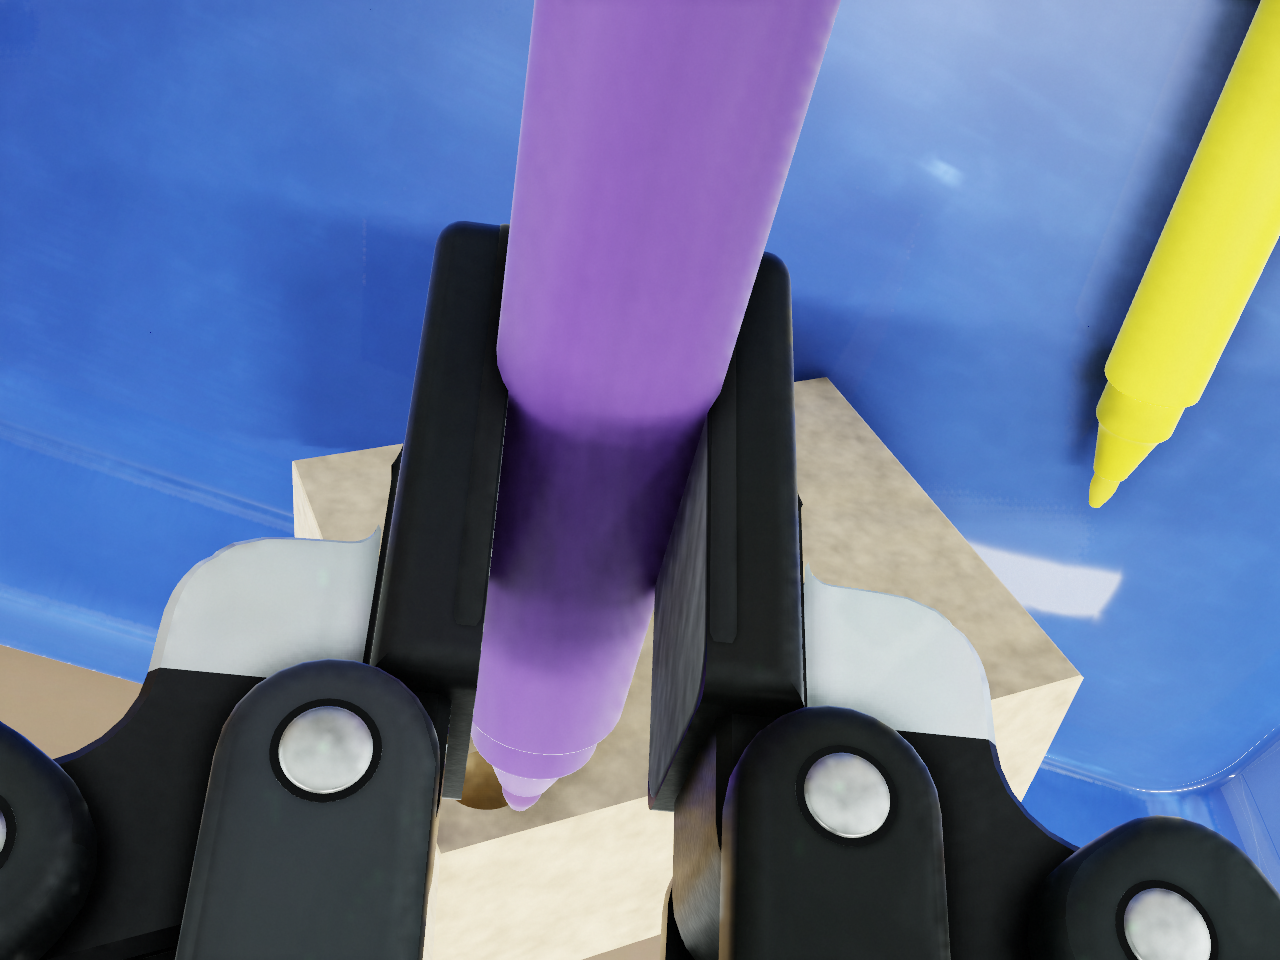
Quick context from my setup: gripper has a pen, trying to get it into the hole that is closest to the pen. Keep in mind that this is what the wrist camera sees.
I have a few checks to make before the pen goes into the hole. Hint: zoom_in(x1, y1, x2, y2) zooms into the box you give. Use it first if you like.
zoom_in(330, 480, 810, 960)
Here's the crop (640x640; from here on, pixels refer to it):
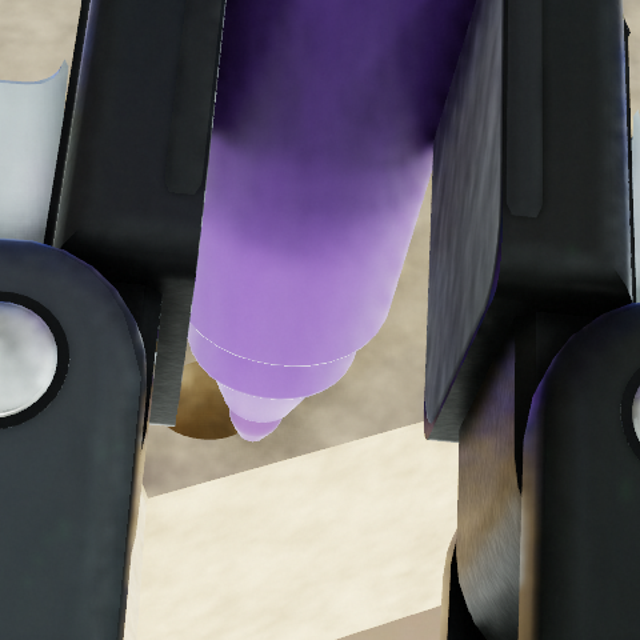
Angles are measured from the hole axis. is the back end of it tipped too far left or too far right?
right
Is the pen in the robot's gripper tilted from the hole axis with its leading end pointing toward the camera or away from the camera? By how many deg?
12° away
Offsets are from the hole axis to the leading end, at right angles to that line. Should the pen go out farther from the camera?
Yes
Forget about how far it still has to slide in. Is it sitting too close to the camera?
Yes
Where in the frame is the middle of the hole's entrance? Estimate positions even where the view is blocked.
x=206, y=400
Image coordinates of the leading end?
x=251, y=433
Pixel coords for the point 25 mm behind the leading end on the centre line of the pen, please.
x=281, y=288
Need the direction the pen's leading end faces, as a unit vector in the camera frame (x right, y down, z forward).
[-0.16, 0.61, 0.78]
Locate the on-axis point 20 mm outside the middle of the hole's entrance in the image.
x=221, y=245
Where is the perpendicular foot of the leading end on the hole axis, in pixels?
x=209, y=367
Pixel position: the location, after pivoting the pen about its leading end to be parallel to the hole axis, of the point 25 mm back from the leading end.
x=277, y=228
